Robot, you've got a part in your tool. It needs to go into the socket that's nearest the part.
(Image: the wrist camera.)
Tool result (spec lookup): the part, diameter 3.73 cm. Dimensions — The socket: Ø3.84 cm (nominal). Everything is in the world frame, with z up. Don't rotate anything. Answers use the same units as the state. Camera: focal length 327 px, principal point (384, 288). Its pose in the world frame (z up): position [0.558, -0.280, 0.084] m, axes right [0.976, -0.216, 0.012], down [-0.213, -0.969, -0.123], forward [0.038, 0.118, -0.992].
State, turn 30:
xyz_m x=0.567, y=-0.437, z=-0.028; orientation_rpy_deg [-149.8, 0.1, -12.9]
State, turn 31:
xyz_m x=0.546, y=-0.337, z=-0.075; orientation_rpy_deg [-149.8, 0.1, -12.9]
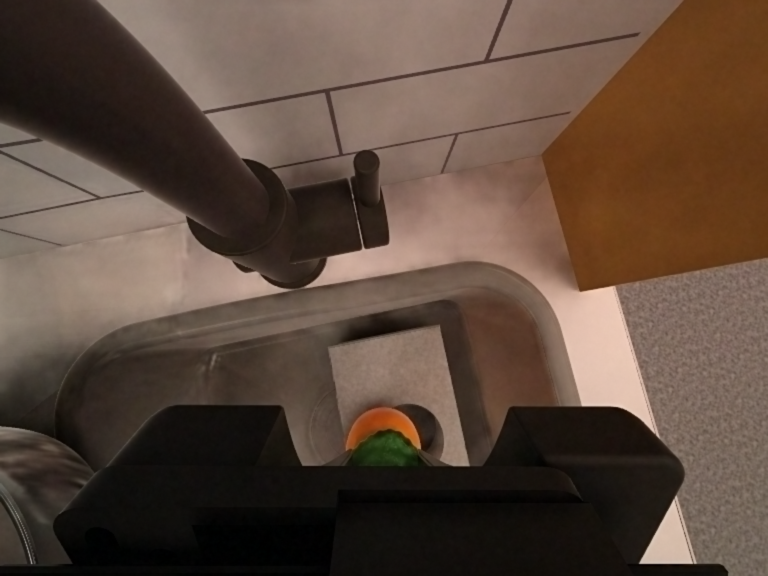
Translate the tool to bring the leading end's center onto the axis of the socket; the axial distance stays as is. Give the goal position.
x=0.559, y=-0.339, z=-0.075
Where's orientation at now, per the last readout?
[-149.8, 0.1, -12.9]
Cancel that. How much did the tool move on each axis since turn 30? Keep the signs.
x=-0.021, y=0.100, z=-0.047
